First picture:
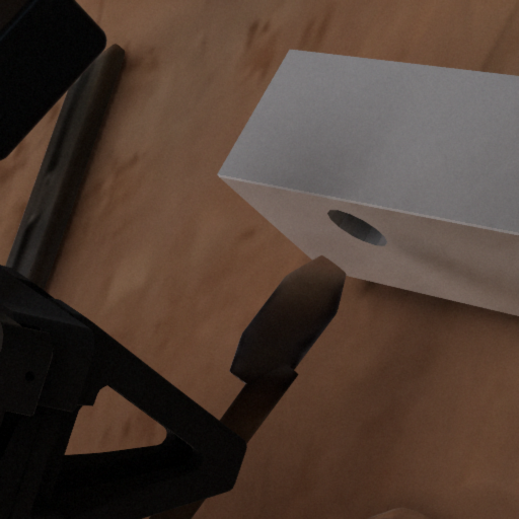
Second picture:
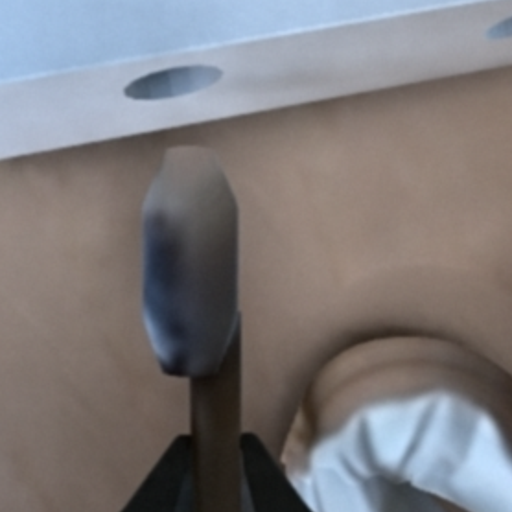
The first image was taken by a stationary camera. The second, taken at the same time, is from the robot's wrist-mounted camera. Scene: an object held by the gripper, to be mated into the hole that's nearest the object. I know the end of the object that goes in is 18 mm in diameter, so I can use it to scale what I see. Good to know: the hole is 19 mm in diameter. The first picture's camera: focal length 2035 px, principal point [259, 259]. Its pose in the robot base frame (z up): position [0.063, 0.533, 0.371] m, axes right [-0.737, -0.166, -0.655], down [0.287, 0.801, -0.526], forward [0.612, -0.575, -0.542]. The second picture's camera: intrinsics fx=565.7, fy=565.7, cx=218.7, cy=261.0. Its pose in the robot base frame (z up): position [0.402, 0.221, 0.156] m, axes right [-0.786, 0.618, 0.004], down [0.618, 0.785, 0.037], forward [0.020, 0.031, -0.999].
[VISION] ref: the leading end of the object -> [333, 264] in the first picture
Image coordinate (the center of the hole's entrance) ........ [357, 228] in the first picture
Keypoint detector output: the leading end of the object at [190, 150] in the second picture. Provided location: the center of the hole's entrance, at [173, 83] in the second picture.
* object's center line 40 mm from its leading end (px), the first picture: [248, 380]
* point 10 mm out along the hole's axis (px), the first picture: [340, 258]
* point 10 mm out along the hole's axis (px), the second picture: [184, 136]
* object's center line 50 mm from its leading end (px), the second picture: [193, 417]
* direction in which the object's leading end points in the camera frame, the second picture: [-0.01, -1.00, -0.02]
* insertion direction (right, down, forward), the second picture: [-0.20, -0.98, -0.04]
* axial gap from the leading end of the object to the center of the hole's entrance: 13.0 mm
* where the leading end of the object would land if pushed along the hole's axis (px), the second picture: [175, 80]
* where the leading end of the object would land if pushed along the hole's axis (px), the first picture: [355, 225]
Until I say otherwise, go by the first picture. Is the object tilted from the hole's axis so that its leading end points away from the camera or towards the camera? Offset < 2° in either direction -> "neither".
towards
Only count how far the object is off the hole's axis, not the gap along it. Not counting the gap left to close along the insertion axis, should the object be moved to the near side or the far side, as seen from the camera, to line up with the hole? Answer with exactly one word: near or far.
far
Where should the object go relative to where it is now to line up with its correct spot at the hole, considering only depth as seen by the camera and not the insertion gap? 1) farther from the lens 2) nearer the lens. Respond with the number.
1
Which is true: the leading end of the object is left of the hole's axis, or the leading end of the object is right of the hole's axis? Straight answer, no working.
left
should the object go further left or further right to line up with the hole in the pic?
further right
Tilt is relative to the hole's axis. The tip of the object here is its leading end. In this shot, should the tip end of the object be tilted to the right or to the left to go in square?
It should be tilted to the left.
